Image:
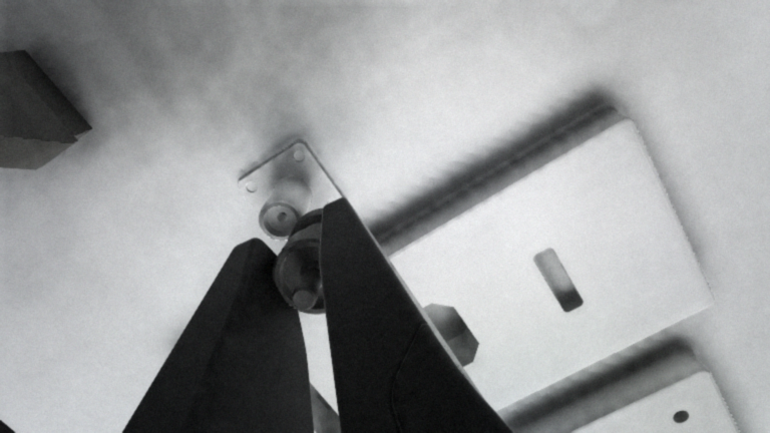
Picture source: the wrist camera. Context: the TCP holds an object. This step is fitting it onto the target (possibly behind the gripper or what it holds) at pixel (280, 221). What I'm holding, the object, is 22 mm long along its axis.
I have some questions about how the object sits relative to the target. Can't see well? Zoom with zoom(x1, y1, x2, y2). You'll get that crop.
zoom(230, 120, 440, 330)
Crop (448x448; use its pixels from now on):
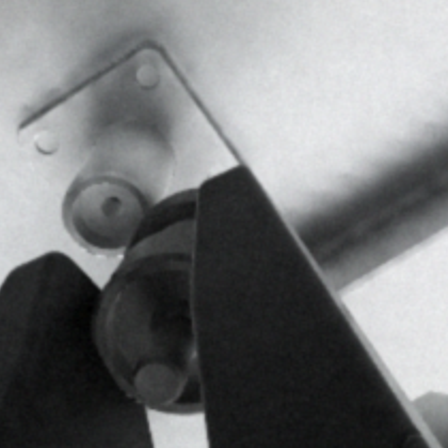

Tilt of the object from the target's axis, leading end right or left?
Right

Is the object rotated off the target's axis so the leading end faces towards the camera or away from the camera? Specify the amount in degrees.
1° away

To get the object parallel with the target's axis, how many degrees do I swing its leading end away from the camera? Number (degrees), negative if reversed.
-1

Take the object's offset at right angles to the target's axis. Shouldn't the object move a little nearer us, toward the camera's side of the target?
Yes

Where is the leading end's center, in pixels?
(211, 264)

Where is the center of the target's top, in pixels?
(107, 216)

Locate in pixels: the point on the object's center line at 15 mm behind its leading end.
(177, 337)

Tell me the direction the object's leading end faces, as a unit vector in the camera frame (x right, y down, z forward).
[0.07, -0.31, 0.95]

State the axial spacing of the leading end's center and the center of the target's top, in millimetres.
1

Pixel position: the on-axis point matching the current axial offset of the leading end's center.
(104, 223)

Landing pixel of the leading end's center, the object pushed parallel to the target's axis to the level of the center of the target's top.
(213, 257)
